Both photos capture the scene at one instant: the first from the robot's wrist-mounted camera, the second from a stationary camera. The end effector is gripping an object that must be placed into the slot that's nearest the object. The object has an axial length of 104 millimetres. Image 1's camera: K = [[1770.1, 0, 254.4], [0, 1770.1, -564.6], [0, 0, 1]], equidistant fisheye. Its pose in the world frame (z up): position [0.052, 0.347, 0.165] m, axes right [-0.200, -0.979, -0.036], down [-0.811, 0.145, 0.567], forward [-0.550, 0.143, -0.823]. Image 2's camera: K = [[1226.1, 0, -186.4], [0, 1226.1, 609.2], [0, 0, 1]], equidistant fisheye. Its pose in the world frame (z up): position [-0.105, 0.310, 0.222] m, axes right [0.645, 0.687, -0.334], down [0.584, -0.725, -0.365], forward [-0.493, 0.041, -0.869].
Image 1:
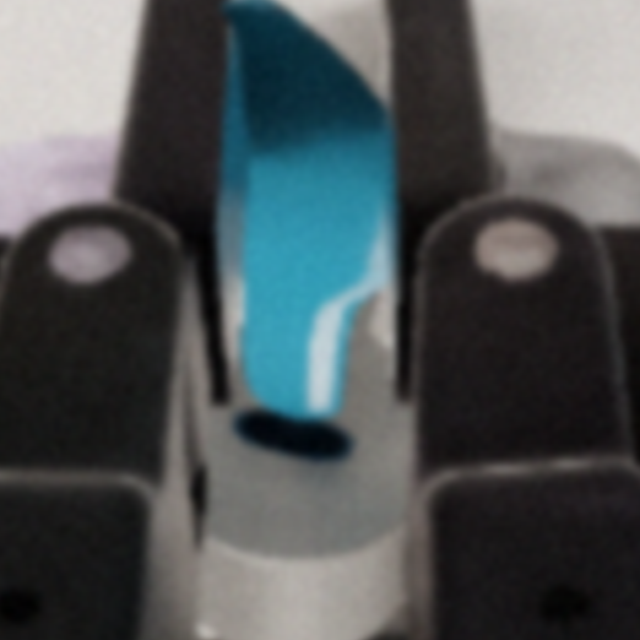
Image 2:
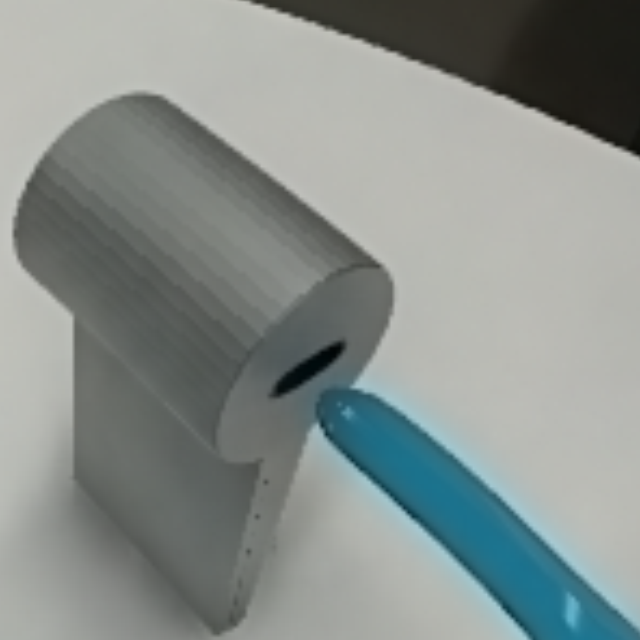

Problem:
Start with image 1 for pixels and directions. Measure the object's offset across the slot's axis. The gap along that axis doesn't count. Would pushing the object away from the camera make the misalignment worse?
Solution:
Yes
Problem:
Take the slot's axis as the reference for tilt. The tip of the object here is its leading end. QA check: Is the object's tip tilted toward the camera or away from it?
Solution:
The tip is tilted 7° away from the camera.
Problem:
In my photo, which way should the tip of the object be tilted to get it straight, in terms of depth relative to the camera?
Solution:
Toward the camera
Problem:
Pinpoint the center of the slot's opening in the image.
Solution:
(292, 434)
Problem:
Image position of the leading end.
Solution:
(294, 410)
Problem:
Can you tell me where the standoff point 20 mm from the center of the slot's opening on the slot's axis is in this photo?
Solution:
(292, 370)
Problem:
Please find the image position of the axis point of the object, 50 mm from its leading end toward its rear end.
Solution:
(300, 272)
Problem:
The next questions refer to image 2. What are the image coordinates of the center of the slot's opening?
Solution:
(309, 368)
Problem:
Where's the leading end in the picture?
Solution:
(326, 393)
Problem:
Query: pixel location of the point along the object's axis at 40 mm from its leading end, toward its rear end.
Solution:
(531, 581)
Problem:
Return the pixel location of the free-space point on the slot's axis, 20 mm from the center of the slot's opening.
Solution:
(409, 463)
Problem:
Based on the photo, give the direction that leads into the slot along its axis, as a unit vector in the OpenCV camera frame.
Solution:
[-0.51, -0.71, 0.49]
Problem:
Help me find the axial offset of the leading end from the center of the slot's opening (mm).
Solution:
3.7 mm
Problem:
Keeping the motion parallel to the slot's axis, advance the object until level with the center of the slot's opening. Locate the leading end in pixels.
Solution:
(308, 376)
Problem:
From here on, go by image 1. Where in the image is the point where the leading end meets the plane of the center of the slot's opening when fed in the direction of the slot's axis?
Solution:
(294, 422)
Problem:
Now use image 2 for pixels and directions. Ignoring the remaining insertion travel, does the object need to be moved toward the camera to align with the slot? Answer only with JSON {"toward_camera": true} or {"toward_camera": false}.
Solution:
{"toward_camera": true}
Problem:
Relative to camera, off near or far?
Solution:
Far
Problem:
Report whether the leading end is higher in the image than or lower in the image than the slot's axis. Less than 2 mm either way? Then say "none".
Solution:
none
